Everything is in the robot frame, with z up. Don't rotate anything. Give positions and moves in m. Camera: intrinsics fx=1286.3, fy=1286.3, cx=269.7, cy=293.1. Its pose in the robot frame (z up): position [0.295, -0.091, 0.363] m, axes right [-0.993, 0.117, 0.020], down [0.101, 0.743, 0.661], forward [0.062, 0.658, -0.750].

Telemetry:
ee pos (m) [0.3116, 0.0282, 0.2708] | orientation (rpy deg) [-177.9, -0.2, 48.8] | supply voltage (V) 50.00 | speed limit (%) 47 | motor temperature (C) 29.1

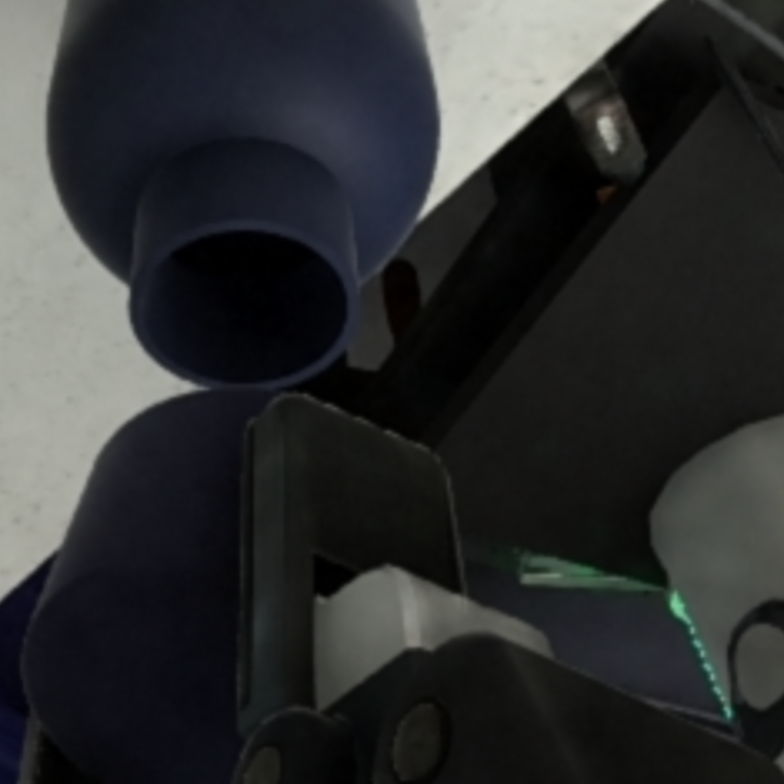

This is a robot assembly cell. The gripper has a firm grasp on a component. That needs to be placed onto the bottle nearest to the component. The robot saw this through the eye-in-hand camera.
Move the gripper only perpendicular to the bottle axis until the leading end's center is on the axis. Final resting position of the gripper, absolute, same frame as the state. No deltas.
[0.3150, 0.0410, 0.2708]
